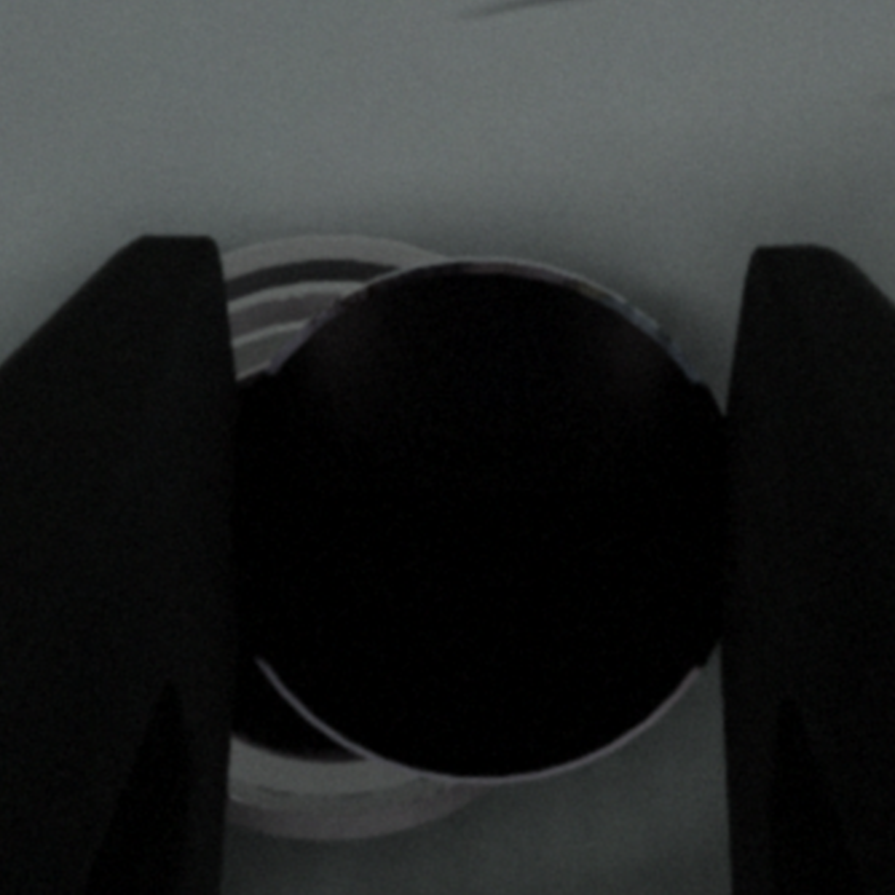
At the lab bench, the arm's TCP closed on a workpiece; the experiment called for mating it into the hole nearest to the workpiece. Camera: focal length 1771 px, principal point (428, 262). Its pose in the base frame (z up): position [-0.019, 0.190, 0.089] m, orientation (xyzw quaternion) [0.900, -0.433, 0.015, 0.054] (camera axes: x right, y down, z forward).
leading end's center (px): (480, 509)
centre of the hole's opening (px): (335, 570)
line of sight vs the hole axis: 15°
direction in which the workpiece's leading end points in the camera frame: [0.03, -0.08, 1.00]
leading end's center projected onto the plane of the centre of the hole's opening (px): (454, 452)
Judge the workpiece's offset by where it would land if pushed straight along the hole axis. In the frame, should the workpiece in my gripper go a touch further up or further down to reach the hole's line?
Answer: down
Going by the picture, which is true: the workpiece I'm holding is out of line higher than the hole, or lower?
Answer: higher
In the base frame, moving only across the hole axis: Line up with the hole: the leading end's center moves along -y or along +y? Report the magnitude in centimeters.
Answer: +y, 0.09 cm
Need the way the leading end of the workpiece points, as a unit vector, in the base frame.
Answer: [0.07, -0.08, -0.99]
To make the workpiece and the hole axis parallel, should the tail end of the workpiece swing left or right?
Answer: right
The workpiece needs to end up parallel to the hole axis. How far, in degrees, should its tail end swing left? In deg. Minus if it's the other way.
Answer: -6
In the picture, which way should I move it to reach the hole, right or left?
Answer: left
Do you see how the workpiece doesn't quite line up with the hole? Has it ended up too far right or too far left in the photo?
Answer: It's ended up too far right.
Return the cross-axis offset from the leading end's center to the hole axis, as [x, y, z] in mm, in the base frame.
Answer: [-7.6, 0.9, 0.0]
